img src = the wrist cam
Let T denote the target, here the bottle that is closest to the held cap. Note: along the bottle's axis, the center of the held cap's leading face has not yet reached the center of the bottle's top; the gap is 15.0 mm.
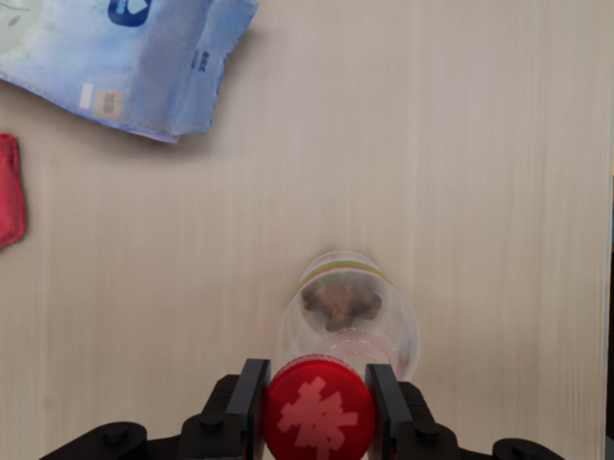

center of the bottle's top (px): [356, 391]
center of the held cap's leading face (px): [317, 407]
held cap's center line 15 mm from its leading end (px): [317, 419]
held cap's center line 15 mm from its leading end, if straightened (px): [315, 429]
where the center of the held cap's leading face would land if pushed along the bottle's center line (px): [318, 389]

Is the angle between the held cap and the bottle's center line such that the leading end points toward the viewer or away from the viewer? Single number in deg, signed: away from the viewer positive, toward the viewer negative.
+10

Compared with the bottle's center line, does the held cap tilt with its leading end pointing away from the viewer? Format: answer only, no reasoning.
yes

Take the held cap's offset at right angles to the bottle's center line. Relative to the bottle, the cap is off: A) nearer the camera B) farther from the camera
A

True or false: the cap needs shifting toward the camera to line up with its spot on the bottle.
False
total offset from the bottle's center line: 11.6 mm
